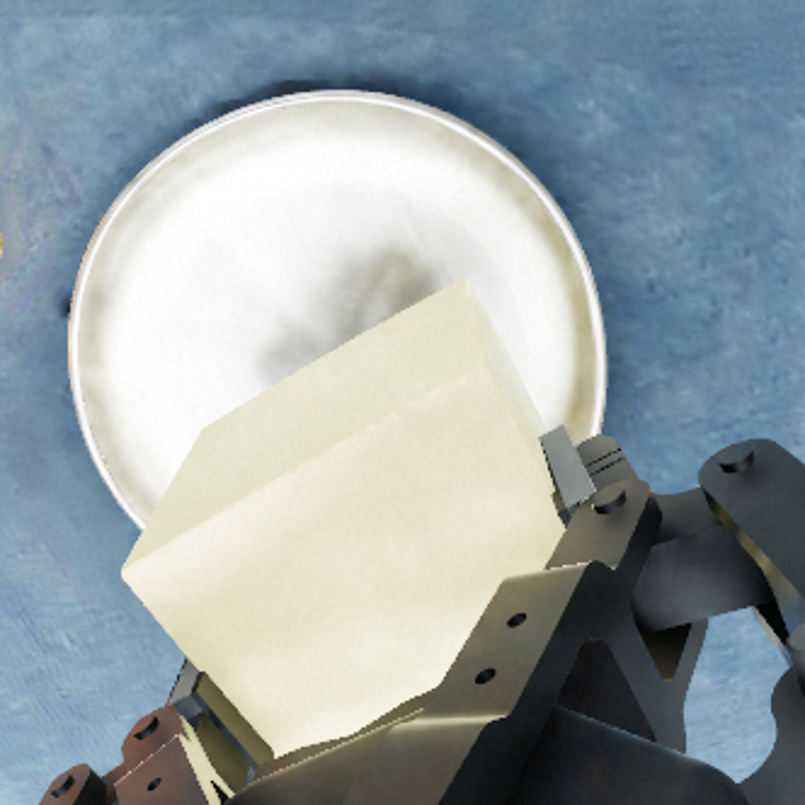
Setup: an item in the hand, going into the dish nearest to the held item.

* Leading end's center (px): (404, 474)
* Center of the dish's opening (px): (328, 382)
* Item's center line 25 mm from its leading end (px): (404, 521)
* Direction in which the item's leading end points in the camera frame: [0.01, -0.49, 0.87]
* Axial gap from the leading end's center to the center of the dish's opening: 5.9 mm
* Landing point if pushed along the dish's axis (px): (406, 464)
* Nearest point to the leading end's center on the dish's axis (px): (324, 390)

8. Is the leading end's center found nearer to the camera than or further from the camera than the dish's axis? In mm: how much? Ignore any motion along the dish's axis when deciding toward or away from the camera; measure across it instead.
14.3 mm further

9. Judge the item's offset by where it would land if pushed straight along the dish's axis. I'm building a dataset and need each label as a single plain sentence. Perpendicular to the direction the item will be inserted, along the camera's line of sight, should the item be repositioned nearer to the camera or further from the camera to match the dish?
It should be repositioned nearer to the camera.

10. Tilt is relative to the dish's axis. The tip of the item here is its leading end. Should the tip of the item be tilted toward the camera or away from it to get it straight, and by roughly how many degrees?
Toward the camera, 2°

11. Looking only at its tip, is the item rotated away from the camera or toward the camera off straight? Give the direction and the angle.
Away from the camera, 2°

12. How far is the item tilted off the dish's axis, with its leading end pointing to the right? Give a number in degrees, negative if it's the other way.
-4

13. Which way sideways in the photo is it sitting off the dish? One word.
right
